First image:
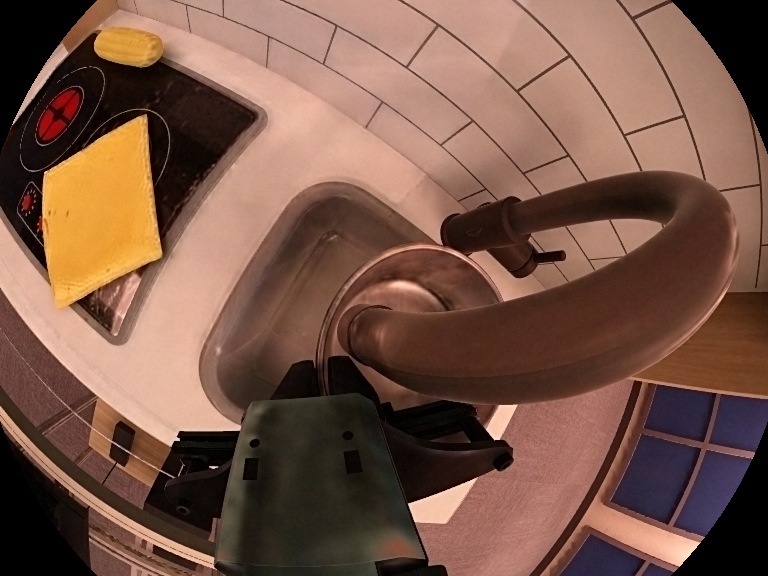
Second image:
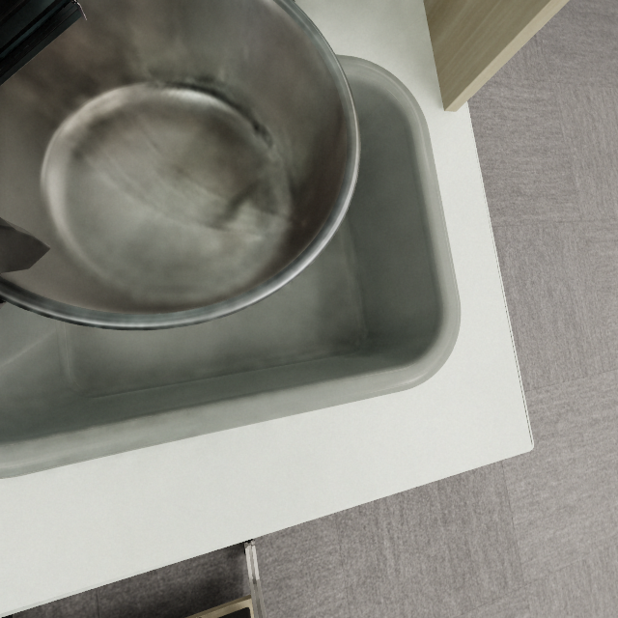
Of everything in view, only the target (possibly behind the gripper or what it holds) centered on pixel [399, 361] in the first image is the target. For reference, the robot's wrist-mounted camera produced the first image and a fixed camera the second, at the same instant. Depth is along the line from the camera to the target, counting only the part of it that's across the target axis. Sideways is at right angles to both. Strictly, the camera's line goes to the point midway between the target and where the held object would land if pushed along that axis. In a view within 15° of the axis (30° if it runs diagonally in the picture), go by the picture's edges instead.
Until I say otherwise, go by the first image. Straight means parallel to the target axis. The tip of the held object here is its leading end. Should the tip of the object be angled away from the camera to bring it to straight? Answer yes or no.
no

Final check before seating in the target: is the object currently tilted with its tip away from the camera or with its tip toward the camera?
It is tilted with its tip 2.0° away from the camera.

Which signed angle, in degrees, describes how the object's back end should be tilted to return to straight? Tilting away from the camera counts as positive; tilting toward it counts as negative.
+2.0°

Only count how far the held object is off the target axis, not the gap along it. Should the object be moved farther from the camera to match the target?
Yes

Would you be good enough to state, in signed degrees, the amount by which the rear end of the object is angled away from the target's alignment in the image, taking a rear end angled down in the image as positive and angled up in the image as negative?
-3.5°

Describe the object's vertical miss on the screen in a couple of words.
Too far up

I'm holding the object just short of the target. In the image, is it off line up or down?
up

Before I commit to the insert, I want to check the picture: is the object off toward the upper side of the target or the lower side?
It's off toward the upper side in the picture.
